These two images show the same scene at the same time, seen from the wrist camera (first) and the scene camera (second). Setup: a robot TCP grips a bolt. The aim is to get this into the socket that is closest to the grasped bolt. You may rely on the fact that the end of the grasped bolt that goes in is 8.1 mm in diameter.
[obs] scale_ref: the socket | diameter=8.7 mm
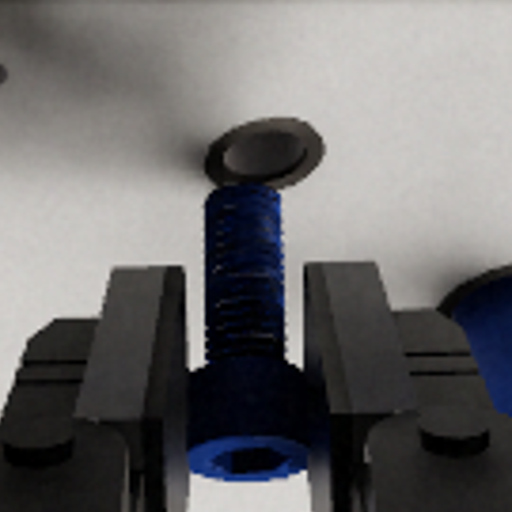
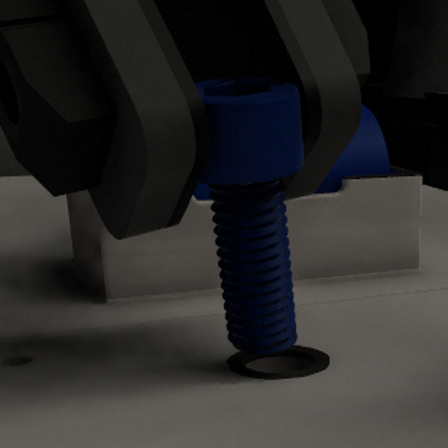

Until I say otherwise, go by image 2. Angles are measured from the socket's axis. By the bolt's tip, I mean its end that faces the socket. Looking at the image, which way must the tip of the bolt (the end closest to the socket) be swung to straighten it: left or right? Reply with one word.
left
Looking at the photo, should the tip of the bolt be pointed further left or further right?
It should be pointed further left.
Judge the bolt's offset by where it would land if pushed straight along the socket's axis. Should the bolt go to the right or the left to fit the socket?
It should go to the right.
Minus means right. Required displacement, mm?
-1.8 mm
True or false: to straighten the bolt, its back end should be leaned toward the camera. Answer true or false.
false
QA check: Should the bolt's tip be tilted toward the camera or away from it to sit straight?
The tip should be tilted 9° toward the camera.
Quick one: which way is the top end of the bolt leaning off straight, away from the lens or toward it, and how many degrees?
Toward the lens, 9°
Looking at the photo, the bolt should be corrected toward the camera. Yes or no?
No
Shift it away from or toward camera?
Away
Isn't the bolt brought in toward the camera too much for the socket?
Yes
